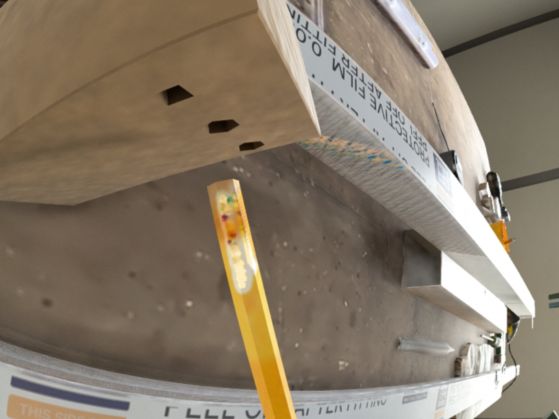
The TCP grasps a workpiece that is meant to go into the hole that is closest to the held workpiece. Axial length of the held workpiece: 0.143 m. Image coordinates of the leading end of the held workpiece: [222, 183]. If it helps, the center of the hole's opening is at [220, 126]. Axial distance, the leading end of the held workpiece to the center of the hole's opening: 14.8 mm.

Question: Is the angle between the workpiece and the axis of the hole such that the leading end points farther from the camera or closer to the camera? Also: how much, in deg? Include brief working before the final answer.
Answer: If it were straight, the workpiece would be seen about 79° from end-on
It's seen about 79° from end-on
Its tail end leans 79 - 79 = 0°
Answer: 0°
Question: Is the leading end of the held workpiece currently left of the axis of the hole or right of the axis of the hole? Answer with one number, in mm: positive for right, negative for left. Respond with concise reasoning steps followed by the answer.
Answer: Leading end at [222, 183], hole at [220, 126]
Gap along the axis ≈ 14.8 mm
Pushed straight in, it lands at [214, 128]
Its miss has a component of 6.2 px left
Scale that way ≈ 3.87 px/mm
Offset = 6.2 / 3.87 = 1.6 mm
Answer: -1.6
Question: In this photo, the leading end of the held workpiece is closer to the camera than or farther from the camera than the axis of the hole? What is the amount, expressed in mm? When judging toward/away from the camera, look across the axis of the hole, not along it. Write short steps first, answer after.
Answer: Leading end at [222, 183], hole at [220, 126]
Gap along the axis ≈ 14.8 mm
Pushed straight in, it lands at [214, 128]
Its miss has a component of 1.0 px farther from the camera
Scale that way ≈ 1.35 px/mm
Offset = 1.0 / 1.35 = 0.7 mm
Answer: 0.7 mm farther
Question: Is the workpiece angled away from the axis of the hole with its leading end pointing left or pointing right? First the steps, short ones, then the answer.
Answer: Leading end at [222, 183]
50 mm back along its center line: [268, 373]
If it were straight, that would be at [258, 375]
The difference has a component of 10.2 px right
At about 3.91 px/mm, that's 10.2 / 3.91 = 2.6 mm
Its tail end leans asin(2.6 / 50) = 3° that way, so its leading end points left
Answer: left
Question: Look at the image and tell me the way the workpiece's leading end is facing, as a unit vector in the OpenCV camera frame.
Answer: [-0.23, -0.97, 0.10]
